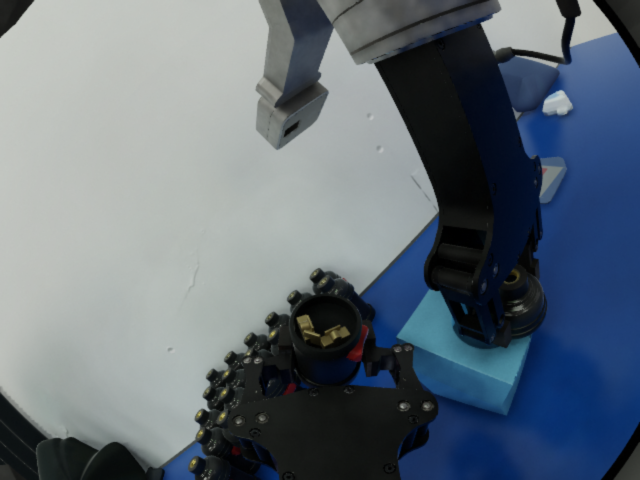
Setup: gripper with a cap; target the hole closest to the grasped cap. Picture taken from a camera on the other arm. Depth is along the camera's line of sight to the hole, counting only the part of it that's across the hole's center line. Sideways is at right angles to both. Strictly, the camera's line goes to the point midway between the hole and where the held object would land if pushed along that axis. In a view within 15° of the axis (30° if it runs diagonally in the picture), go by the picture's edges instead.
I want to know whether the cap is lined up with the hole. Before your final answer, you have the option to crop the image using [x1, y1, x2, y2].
[420, 210, 630, 420]
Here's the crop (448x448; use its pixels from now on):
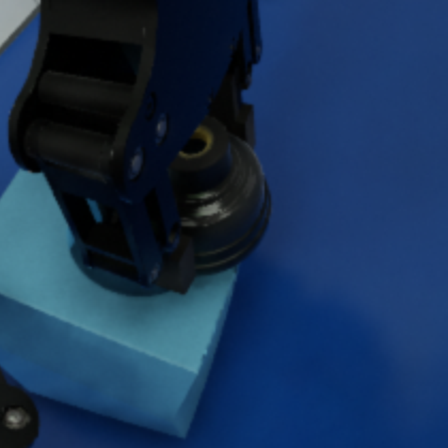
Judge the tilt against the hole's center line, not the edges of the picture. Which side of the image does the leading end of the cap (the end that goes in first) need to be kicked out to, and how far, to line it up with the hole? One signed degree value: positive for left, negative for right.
14°
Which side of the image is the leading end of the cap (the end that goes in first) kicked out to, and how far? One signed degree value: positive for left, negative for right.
-14°
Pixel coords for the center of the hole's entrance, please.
(139,232)
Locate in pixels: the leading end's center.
(202,215)
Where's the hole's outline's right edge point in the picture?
(209,247)
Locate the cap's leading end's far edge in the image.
(210,159)
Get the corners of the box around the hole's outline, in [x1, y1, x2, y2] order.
[67, 177, 210, 296]
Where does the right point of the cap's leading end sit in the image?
(271,217)
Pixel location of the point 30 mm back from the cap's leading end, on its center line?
(192,144)
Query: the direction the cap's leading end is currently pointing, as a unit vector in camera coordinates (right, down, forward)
[0.51, 0.74, 0.44]
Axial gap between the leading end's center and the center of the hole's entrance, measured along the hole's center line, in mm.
5.1 mm
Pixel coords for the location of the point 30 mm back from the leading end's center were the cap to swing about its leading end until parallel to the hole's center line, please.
(221,138)
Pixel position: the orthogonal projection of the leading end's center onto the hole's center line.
(141,221)
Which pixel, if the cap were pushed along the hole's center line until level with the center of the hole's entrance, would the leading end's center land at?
(199,226)
